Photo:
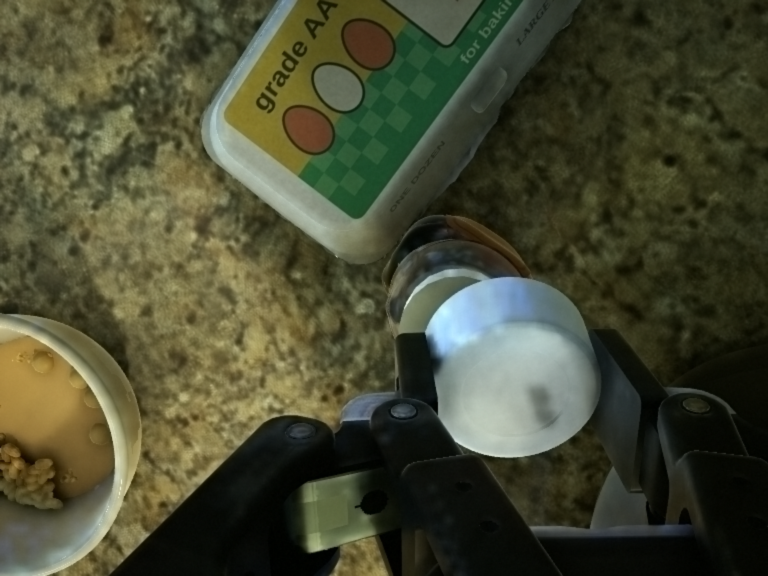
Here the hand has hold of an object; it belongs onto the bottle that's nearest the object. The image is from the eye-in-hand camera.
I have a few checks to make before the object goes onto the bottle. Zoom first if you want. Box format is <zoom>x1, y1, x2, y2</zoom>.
<zoom>330, 150, 630, 450</zoom>
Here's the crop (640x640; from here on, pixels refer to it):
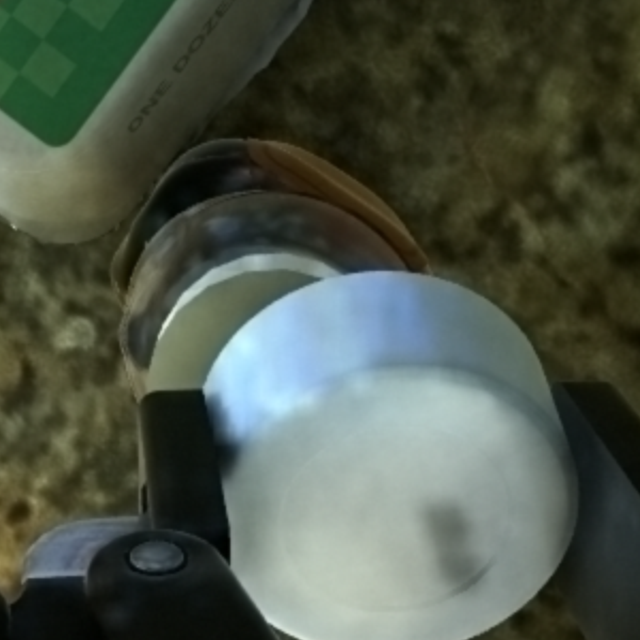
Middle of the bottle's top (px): (272, 396)
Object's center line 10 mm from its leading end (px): (383, 472)
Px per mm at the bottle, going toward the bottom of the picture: 7.1
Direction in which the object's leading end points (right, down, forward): [0.01, -0.48, 0.88]

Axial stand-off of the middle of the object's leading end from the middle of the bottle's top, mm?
Unclear when looking along the axis: probably 18 to 40 mm. A side view would help.
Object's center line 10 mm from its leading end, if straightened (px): (376, 445)
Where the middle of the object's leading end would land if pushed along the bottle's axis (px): (357, 370)

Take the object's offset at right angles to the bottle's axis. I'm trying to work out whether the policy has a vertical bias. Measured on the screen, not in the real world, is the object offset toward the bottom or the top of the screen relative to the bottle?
Top

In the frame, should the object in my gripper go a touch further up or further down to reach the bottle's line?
down

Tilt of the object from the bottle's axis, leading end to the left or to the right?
Left

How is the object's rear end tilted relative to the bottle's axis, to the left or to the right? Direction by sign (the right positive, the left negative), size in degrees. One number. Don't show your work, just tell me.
+5

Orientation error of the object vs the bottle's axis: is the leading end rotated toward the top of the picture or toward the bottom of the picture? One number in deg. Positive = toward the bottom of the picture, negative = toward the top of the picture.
-20
